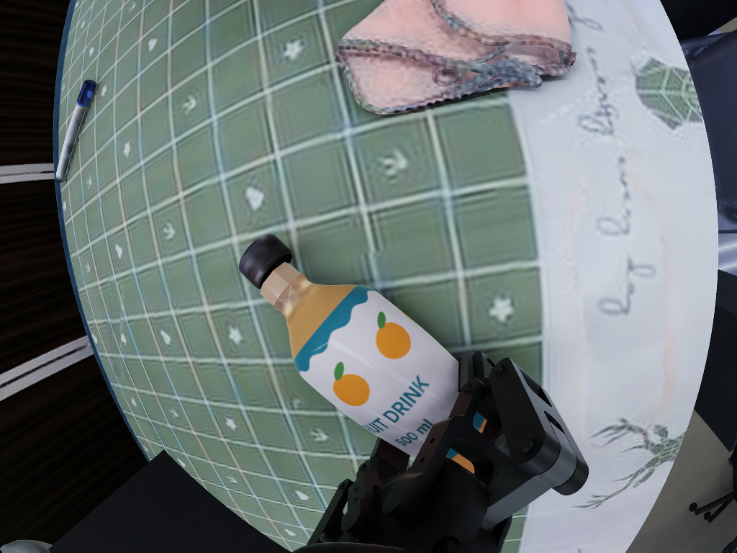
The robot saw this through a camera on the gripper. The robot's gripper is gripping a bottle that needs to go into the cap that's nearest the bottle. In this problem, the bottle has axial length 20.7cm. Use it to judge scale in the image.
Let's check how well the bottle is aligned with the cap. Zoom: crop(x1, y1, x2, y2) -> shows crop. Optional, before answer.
crop(220, 220, 380, 380)
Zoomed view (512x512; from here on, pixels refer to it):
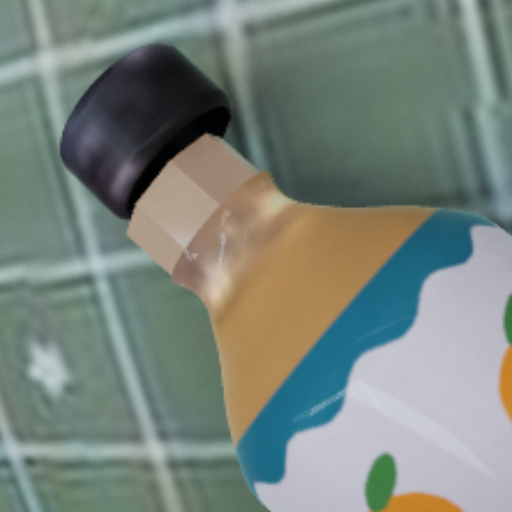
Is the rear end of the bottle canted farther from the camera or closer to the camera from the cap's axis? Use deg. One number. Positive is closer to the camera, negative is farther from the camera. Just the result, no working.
-1
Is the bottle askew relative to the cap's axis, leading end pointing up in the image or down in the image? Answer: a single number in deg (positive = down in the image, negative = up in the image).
1
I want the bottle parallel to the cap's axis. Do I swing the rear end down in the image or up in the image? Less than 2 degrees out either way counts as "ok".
ok
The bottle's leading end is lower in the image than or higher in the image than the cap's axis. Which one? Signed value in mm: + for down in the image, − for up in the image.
3.7
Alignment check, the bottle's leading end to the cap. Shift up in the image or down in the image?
up
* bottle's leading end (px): (173, 184)
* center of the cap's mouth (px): (179, 161)
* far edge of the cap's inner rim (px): (193, 175)
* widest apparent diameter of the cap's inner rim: 145 px
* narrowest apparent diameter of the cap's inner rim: 42 px
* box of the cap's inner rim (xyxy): [127, 105, 229, 216]
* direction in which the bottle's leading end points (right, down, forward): [-0.77, -0.64, 0.05]
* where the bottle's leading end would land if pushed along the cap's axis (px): (165, 177)
